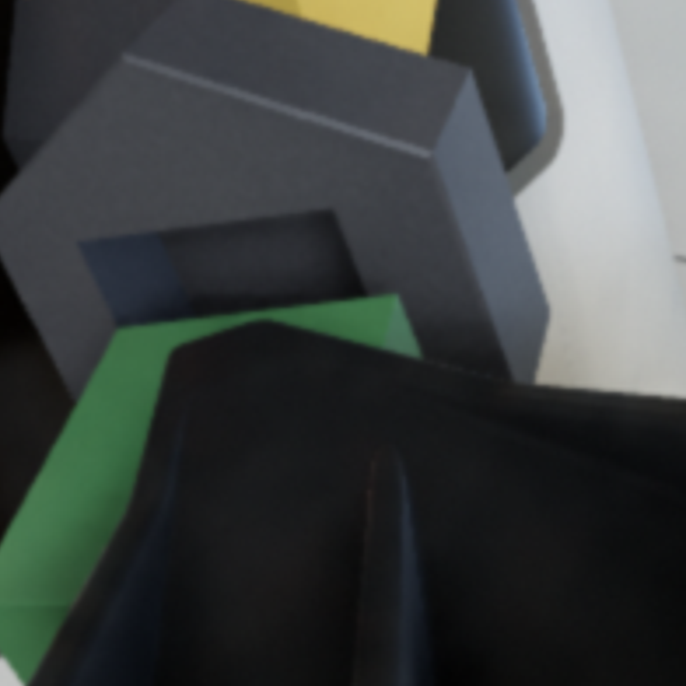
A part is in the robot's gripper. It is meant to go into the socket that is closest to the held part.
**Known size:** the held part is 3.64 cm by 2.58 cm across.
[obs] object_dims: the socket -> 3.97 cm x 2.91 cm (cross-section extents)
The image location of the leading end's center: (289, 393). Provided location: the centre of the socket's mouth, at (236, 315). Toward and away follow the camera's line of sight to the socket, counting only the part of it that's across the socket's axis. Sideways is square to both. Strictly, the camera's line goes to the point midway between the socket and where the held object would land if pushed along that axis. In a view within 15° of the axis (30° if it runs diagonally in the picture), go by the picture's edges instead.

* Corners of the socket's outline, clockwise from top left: (75, 241), (332, 208), (405, 392), (156, 405)
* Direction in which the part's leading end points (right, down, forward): [0.25, -0.50, 0.83]
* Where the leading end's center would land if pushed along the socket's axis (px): (325, 319)
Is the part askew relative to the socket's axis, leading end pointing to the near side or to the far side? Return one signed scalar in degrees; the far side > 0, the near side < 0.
0
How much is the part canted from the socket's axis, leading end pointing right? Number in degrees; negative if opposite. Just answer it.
-5
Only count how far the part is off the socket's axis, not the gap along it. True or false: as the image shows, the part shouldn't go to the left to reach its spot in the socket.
False
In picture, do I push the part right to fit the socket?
No
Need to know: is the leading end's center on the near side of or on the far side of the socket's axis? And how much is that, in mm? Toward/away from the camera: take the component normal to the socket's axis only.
7.2 mm to the near side
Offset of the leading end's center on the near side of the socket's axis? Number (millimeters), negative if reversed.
7.2
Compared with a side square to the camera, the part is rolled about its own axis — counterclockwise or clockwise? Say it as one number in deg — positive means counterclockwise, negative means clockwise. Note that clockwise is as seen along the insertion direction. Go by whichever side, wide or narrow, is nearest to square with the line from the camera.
35
